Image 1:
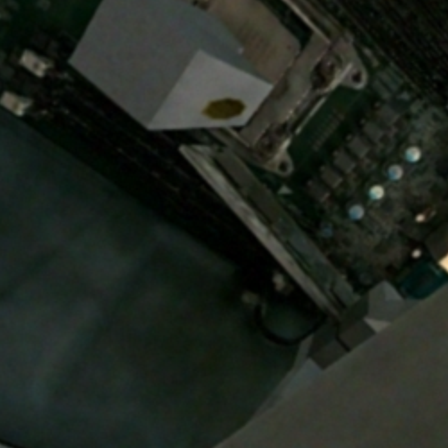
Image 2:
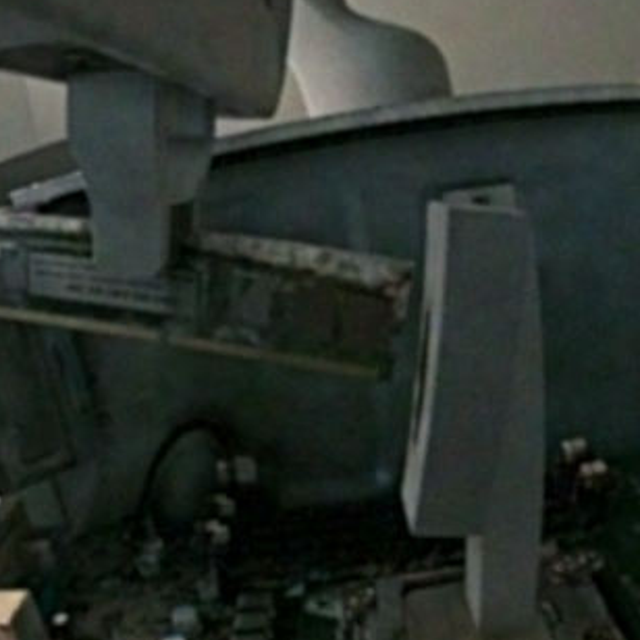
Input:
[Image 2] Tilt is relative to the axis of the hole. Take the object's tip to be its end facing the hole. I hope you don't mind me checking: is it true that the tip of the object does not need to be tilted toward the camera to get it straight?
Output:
Yes

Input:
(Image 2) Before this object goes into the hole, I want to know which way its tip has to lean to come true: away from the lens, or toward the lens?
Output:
Away from the lens

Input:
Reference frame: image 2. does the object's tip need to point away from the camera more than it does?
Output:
yes

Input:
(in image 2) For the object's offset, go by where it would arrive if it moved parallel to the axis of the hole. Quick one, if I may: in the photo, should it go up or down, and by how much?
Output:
Down, 13.4 mm

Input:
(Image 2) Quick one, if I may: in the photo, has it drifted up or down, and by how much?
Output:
Up, 13.4 mm

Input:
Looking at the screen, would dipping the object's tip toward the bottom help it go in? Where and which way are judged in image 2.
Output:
No

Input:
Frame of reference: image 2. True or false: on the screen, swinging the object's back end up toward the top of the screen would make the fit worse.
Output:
True

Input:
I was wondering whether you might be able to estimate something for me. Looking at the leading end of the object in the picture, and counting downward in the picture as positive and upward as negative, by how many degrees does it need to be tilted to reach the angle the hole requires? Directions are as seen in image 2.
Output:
-8°

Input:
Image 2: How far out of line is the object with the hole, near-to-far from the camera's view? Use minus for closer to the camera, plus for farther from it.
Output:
+6.1 mm

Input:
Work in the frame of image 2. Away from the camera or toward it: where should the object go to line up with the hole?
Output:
Toward it
